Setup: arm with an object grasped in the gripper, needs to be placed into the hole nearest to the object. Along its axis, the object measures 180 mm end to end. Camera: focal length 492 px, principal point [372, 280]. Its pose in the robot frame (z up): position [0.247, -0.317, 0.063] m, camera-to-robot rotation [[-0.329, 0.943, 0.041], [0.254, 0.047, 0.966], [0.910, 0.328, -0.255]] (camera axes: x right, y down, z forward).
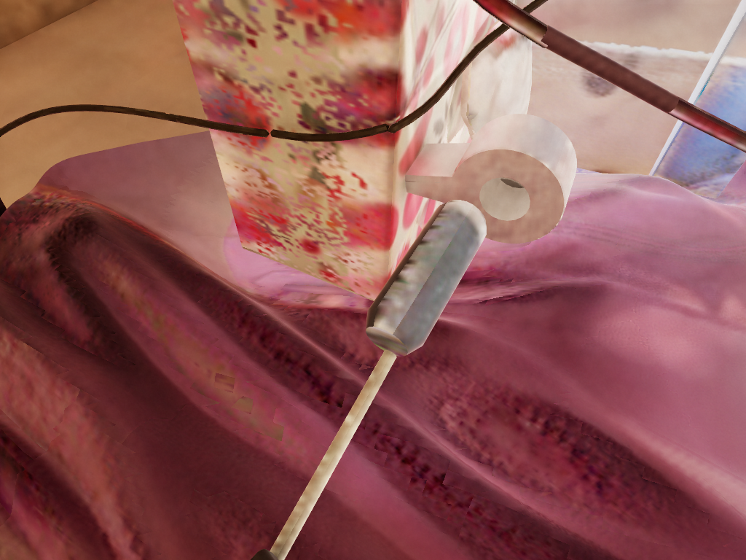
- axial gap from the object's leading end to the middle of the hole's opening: 33.6 mm
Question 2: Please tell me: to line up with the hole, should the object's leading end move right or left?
right
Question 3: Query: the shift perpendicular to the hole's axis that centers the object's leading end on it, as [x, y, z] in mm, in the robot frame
[8.8, 10.1, 10.0]
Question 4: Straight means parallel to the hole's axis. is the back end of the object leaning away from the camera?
yes
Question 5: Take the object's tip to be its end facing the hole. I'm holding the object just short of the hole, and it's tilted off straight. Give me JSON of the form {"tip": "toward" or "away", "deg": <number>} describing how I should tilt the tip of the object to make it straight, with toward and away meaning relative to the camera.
{"tip": "away", "deg": 9}
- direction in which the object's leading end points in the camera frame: [0.49, -0.74, 0.46]
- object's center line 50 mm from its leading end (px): [406, 313]
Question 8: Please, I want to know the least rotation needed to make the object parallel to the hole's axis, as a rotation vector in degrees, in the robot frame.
[-3, -4, -8]
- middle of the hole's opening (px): [504, 199]
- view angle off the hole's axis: 38°
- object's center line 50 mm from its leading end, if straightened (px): [419, 306]
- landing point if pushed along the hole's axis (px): [488, 169]
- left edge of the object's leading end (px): [444, 205]
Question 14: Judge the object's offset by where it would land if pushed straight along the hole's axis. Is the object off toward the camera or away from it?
toward
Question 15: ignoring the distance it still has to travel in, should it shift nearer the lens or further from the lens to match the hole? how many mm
further from the lens, 11.8 mm
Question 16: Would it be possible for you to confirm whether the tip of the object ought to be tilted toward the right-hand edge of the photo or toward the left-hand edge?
It ought to be tilted toward the left-hand edge.
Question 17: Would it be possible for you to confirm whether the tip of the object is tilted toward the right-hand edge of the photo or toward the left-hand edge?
It is tilted toward the right-hand edge.
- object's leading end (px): [465, 215]
